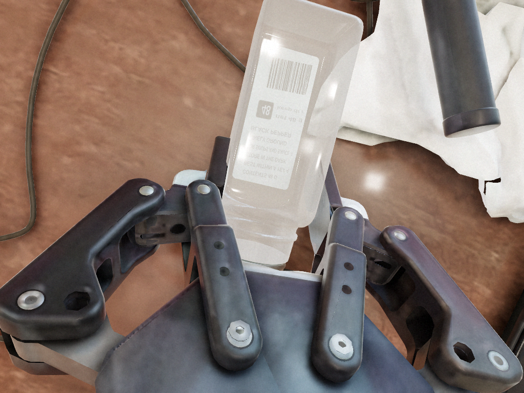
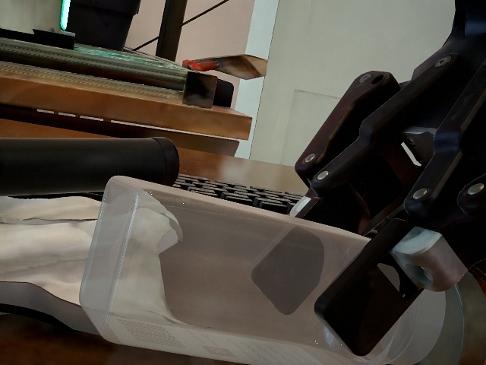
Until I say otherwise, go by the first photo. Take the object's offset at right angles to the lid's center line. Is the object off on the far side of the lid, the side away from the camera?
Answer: No
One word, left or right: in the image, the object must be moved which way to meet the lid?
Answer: left
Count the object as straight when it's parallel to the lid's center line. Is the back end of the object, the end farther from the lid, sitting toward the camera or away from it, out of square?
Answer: Toward the camera
